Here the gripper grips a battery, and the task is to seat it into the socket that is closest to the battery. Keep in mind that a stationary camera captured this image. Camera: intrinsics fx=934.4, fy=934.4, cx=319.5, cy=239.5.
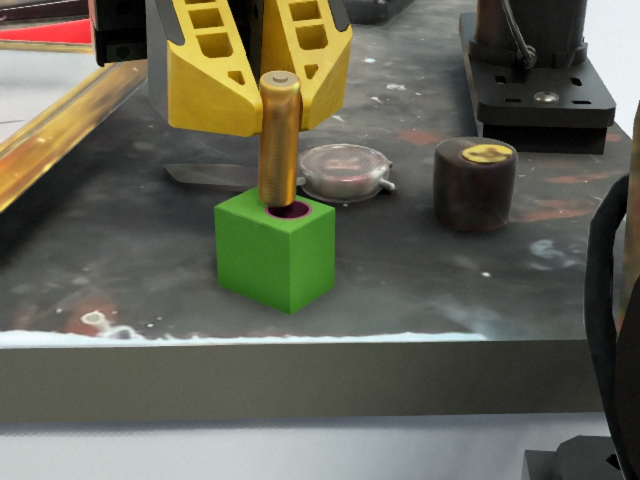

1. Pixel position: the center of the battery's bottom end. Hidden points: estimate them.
(277, 197)
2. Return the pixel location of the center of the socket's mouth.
(288, 209)
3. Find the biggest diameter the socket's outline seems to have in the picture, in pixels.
41 px
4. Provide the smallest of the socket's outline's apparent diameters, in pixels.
17 px
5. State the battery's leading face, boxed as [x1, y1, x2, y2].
[258, 187, 295, 208]
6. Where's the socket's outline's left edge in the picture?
(267, 209)
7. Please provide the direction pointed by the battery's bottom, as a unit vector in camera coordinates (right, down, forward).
[-0.05, 0.80, 0.60]
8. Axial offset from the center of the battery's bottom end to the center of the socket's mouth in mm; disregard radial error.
2 mm
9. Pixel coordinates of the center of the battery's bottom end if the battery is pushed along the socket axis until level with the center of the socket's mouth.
(277, 202)
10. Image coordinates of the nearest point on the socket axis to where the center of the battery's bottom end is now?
(288, 204)
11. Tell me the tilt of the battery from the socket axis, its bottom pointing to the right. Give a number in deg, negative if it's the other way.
-2
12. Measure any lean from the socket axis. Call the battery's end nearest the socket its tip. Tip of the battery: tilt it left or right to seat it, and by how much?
Right by 2°
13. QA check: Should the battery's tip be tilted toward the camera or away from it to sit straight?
The tip should be tilted 10° toward the camera.
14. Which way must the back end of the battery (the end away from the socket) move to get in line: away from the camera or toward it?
Away from the camera
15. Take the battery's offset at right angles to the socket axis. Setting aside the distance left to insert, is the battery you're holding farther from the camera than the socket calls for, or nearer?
Farther
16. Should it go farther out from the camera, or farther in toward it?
Farther in toward the camera, 6 mm.
